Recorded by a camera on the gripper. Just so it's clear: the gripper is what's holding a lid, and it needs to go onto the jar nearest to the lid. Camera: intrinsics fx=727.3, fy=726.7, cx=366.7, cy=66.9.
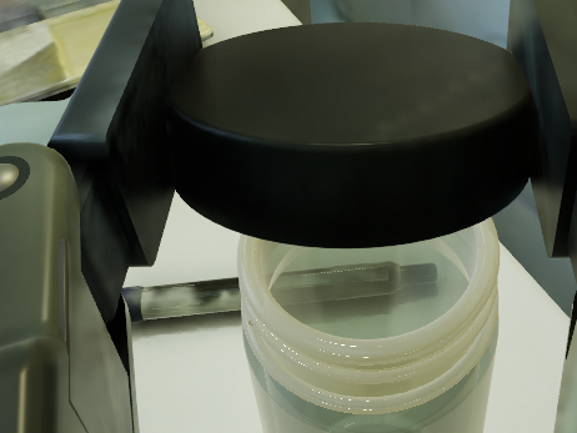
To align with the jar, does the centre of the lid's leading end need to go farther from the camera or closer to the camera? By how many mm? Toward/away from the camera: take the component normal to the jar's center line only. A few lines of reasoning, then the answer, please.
Lower end at [350, 153], jar at [367, 236]
Gap along the axis ≈ 22.1 mm
Pushed straight on, it lands at [356, 249]
Its miss has a component of 12.3 px closer to the camera
Scale that way ≈ 4.82 px/mm
Offset = 12.3 / 4.82 = 2.6 mm
So: 2.6 mm farther
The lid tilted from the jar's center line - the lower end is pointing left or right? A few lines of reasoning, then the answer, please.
Lower end at [350, 153]
10 mm back along its center line: [349, 89]
If it were straight, that would be at [347, 100]
The difference has a component of 2.1 px right
At about 7.16 px/mm, that's 2.1 / 7.16 = 0.3 mm
Its tail end leans asin(0.3 / 10) = 2° that way, so its lower end points left
So: Left
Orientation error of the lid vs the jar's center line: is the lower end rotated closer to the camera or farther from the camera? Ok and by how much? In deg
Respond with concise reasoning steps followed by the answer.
If it were straight, the lid would be seen about 46° from end-on
It's seen about 64° from end-on
Its tail end leans 64 - 46 = 18° farther from the camera, so its lower end points closer to the camera
So: 18° closer
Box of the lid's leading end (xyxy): [170, 91, 529, 250]
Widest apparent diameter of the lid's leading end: 359 px
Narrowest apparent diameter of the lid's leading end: 158 px
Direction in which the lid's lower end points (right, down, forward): [0.01, 0.94, 0.33]
